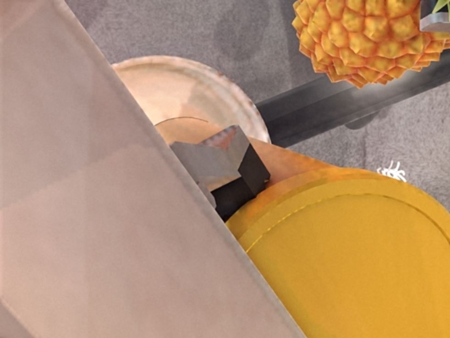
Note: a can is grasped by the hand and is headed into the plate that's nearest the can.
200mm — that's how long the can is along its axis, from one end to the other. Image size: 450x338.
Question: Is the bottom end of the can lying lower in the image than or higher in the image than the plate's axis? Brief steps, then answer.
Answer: Leading end at (183,176), plate at (163,173)
Gap along the axis ≈ 148.5 mm
Pushed straight in, it lands at (152,145)
Its miss has a component of 28.0 px toward the top of the picture
Scale that way ≈ 1.17 px/mm
Offset = 28.0 / 1.17 = 23.9 mm
So: Higher
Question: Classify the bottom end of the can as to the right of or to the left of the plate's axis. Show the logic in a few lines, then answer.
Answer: Leading end at (183,176), plate at (163,173)
Gap along the axis ≈ 148.5 mm
Pushed straight in, it lands at (152,145)
Its miss has a component of 9.6 px to the left
Scale that way ≈ 1.18 px/mm
Offset = 9.6 / 1.18 = 8.1 mm
So: Left
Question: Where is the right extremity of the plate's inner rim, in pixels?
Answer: (270,168)
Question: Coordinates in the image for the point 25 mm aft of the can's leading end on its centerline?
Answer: (192,184)
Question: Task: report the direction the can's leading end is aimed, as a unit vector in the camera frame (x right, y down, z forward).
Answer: [-0.27, -0.17, 0.95]
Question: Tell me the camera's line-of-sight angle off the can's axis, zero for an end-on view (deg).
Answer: 14
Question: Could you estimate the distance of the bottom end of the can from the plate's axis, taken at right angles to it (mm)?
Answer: 25.4
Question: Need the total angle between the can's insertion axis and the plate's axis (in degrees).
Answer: 0
